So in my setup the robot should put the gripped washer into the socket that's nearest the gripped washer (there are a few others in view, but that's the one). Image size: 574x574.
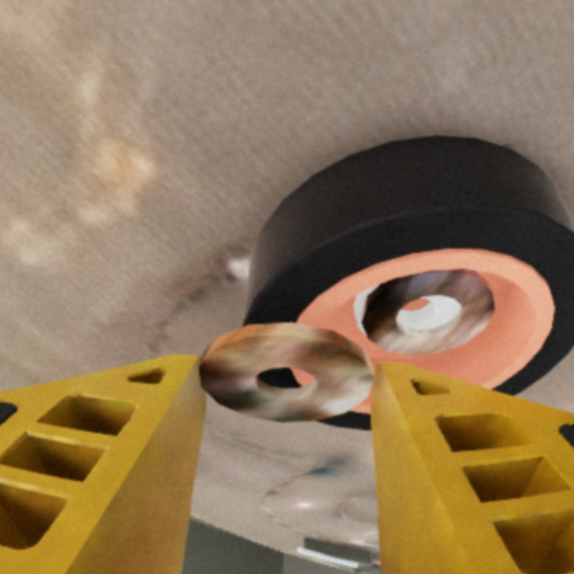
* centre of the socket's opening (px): [422, 349]
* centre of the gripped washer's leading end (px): [286, 373]
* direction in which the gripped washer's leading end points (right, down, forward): [0.03, -0.58, 0.81]
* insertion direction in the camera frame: [0.03, -0.57, 0.82]
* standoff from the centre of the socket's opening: 7.8 mm
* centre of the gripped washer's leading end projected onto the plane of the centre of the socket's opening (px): [287, 337]
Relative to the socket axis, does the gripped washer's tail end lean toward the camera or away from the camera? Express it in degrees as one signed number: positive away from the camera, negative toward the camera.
1
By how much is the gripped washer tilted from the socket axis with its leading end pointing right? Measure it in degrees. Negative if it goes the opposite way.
0
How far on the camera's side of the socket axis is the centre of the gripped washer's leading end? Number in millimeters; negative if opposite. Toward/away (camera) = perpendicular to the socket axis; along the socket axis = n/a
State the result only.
6.8
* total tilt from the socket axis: 1°
